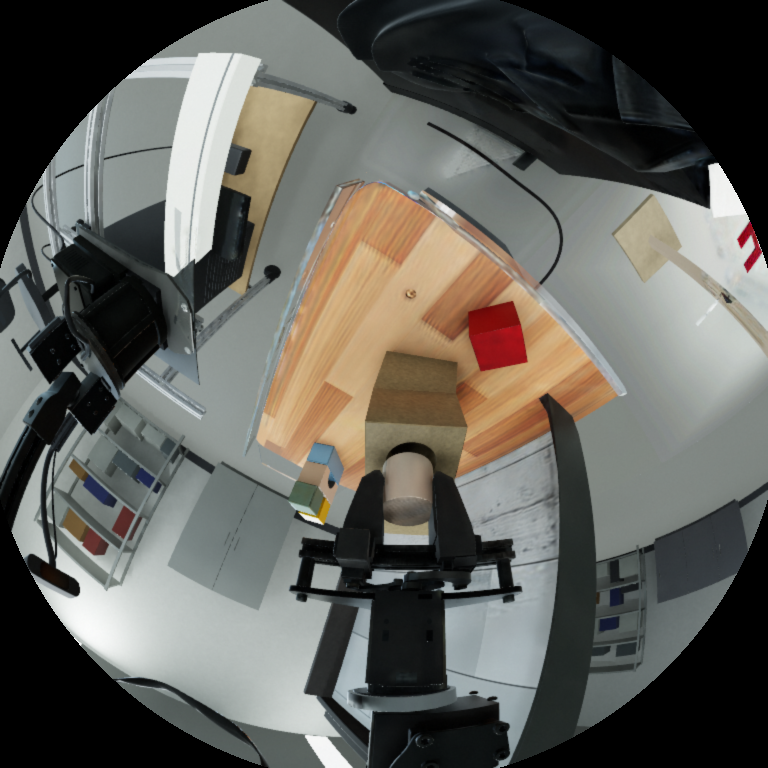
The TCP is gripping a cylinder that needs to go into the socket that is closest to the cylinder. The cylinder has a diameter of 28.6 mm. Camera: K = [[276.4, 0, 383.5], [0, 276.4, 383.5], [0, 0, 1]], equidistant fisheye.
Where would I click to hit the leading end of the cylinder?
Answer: [407, 469]

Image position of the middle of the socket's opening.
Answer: [411, 462]

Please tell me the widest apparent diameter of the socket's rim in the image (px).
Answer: 51

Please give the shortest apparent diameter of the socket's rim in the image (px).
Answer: 38

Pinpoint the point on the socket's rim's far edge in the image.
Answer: [411, 480]

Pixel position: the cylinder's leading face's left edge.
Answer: [382, 469]

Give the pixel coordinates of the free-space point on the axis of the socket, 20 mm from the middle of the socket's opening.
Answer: [411, 486]

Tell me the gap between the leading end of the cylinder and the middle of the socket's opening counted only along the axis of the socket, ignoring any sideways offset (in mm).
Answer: 4

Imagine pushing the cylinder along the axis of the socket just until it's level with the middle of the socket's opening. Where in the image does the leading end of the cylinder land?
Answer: [407, 465]

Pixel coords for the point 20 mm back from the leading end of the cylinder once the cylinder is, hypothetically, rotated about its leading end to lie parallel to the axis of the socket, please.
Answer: [407, 494]

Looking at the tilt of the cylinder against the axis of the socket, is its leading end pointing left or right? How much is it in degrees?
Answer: 0.6 degrees left

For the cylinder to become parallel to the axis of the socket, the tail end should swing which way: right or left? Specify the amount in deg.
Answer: 0.6 degrees left

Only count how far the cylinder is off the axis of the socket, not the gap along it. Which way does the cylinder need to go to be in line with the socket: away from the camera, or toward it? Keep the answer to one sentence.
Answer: It needs to go toward the camera.

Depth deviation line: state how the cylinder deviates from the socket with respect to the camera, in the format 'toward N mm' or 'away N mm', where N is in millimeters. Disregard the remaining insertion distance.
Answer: away 2 mm

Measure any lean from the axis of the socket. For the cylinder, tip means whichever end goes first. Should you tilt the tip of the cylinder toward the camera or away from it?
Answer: away

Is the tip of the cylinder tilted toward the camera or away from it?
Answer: toward
